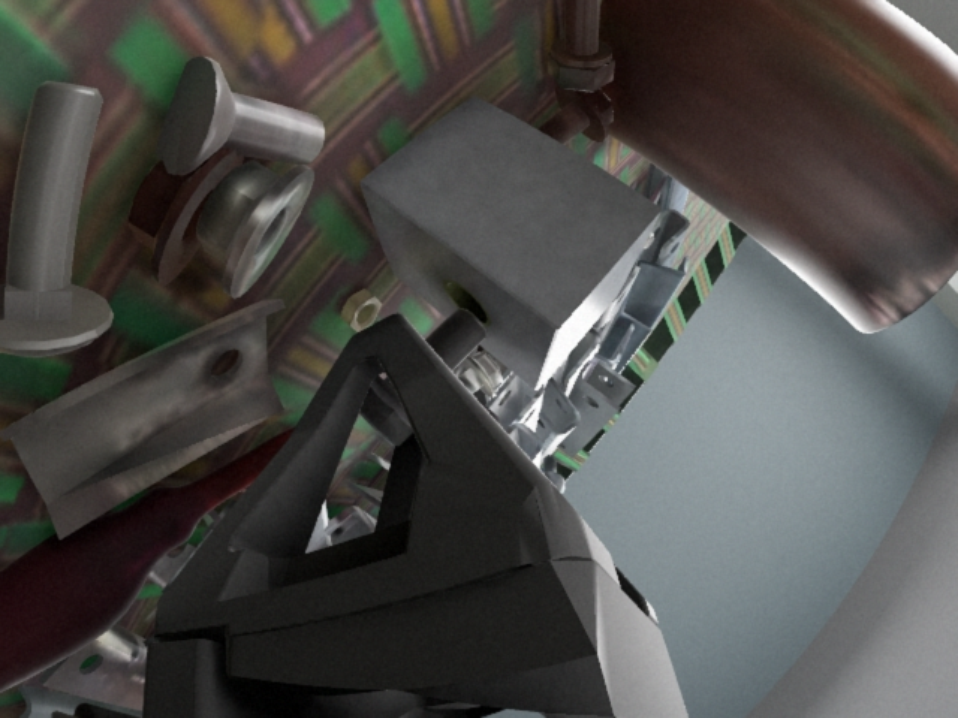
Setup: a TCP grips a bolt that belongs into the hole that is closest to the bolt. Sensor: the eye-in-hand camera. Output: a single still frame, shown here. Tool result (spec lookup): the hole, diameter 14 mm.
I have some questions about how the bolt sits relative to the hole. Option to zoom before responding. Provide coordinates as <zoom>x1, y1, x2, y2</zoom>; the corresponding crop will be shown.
<zoom>350, 260, 580, 490</zoom>
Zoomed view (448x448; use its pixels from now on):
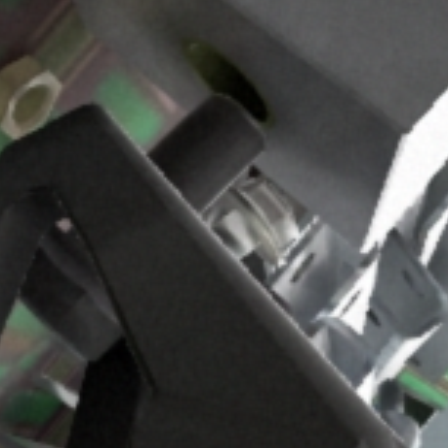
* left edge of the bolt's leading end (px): (214, 88)
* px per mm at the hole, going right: 7.7
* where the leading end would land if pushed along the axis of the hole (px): (253, 106)
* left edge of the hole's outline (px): (189, 46)
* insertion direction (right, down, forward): [0.66, -0.71, 0.24]
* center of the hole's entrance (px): (227, 83)
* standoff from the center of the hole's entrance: 2 mm
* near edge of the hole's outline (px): (239, 70)
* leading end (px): (242, 117)
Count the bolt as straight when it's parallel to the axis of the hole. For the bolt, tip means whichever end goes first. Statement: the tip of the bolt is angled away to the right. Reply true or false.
true
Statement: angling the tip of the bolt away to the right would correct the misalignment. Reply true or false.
false
